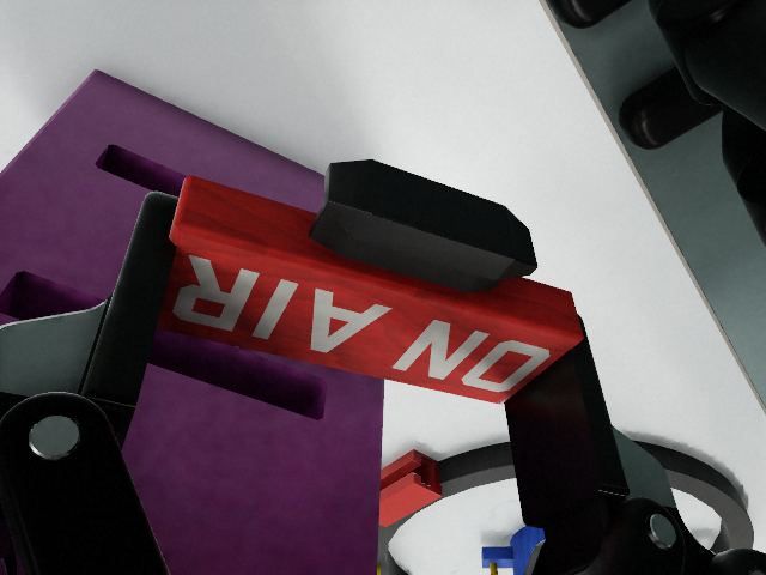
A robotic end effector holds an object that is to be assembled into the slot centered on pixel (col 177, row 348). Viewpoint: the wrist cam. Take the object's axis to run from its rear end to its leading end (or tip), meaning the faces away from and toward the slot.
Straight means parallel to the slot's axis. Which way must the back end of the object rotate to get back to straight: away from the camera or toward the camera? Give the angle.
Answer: Away from the camera, 7°

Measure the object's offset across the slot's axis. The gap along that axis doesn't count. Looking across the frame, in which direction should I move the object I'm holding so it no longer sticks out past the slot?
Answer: To the left.

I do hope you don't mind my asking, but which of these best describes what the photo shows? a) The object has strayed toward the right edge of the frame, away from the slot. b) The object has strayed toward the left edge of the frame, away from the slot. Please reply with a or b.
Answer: a

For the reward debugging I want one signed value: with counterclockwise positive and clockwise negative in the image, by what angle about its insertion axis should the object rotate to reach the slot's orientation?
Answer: -7°

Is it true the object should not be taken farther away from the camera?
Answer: No
